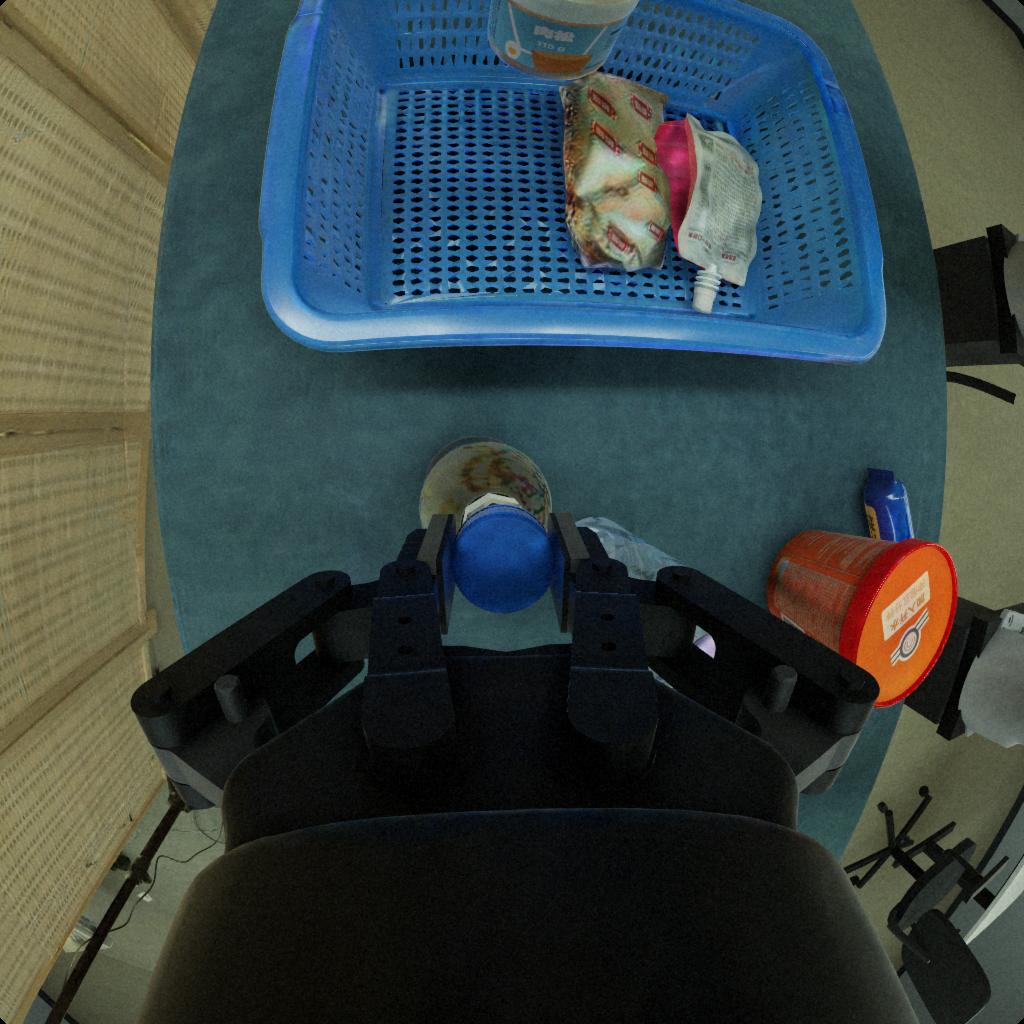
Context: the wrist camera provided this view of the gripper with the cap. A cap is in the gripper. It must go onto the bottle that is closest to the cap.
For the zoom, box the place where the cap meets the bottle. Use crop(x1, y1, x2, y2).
crop(390, 470, 570, 650)
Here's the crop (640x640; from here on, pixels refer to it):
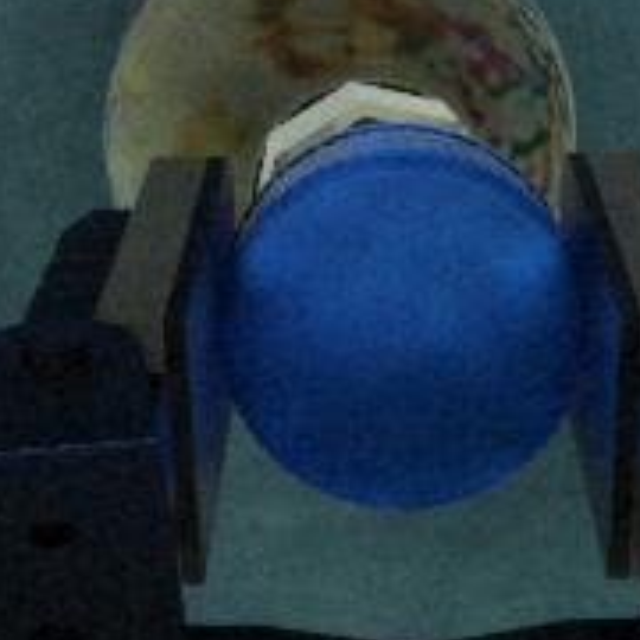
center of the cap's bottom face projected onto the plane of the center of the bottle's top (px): x=383, y=259
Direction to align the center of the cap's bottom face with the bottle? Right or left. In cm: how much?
0.0 cm
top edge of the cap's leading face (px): x=397, y=121
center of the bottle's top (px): x=383, y=230
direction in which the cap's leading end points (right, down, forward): [-0.04, -0.12, 0.99]
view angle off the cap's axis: 11.4 deg
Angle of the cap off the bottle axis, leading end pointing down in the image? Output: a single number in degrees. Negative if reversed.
+2.8
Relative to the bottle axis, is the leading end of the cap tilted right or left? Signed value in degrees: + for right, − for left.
+4.7
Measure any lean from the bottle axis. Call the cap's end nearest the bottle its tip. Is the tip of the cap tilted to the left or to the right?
The tip is tilted to the right.
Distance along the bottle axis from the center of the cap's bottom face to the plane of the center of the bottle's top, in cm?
Unclear from nearly end-on: about 1.1 to 2.8 cm. A side view would settle it.
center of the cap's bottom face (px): x=398, y=293
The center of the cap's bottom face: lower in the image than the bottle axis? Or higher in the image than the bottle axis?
lower
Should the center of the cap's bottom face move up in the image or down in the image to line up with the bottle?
up
